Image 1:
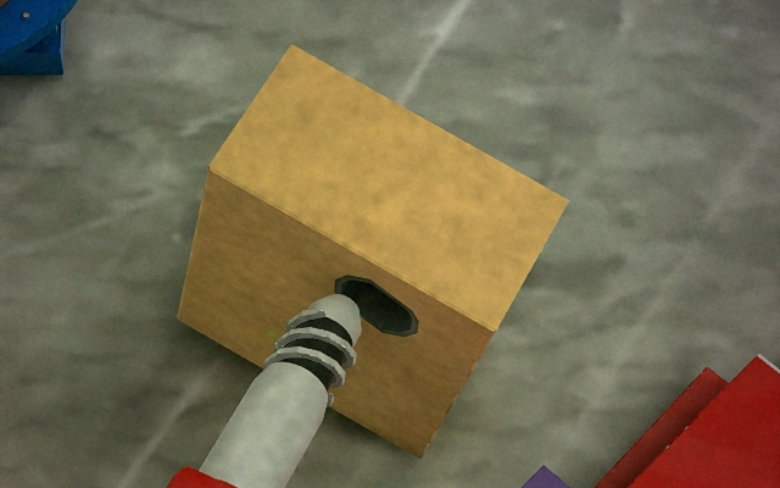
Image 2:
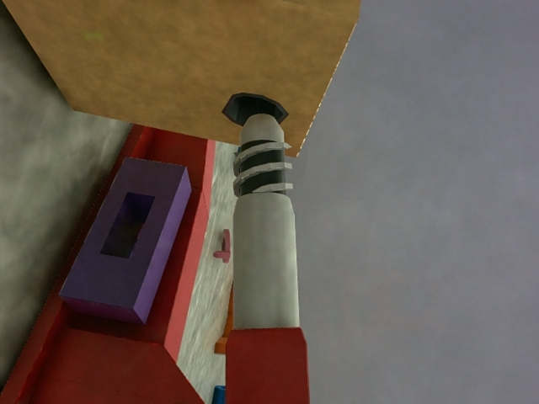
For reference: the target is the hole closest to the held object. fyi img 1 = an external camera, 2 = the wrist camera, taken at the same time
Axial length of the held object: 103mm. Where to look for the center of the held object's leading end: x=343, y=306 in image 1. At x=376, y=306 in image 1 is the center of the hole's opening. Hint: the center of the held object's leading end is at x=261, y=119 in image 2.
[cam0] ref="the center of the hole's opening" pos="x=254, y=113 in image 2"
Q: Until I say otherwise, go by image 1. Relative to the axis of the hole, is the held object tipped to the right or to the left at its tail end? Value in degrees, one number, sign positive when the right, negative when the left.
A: 1

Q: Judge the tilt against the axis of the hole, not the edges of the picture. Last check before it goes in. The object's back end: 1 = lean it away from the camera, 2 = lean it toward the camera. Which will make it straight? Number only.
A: 1

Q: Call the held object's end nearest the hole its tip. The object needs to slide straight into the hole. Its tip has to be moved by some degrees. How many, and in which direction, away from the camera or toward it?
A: 12 degrees, toward the camera.
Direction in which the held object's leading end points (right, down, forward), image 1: [0.39, -0.67, 0.63]
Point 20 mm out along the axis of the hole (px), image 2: x=239, y=182
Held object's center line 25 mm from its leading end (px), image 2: x=263, y=216
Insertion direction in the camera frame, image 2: [0.17, -0.93, 0.32]
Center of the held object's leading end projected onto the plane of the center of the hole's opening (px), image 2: x=264, y=104
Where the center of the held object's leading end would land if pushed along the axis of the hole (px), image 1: x=354, y=288
